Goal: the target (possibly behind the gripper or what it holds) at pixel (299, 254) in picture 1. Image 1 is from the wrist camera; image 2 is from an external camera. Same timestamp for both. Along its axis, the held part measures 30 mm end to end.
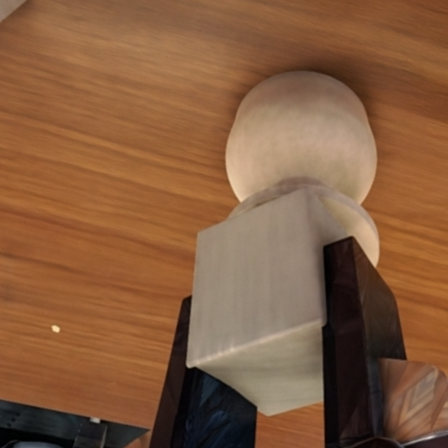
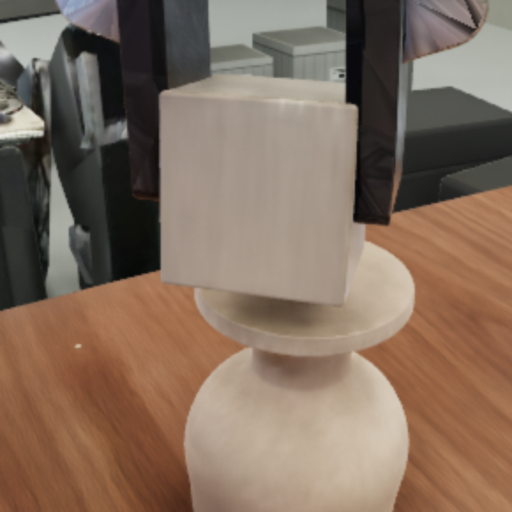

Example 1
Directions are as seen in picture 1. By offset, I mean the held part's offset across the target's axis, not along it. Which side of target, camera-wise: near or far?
Near.
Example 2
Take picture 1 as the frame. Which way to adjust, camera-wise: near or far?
Far.
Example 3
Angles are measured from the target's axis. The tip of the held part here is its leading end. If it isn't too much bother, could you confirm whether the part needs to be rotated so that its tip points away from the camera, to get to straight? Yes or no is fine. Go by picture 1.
Yes
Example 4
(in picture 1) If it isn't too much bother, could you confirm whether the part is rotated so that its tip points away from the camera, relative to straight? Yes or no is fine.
No
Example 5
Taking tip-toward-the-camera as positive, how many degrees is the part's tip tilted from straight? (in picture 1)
8.1 degrees
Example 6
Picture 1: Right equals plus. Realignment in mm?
4.0 mm
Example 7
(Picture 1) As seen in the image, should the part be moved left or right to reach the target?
Right
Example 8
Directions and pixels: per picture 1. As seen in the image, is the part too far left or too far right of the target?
Too far left
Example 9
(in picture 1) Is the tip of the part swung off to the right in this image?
No.
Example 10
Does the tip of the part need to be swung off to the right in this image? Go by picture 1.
Yes.
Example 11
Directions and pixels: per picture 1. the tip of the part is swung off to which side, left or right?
left
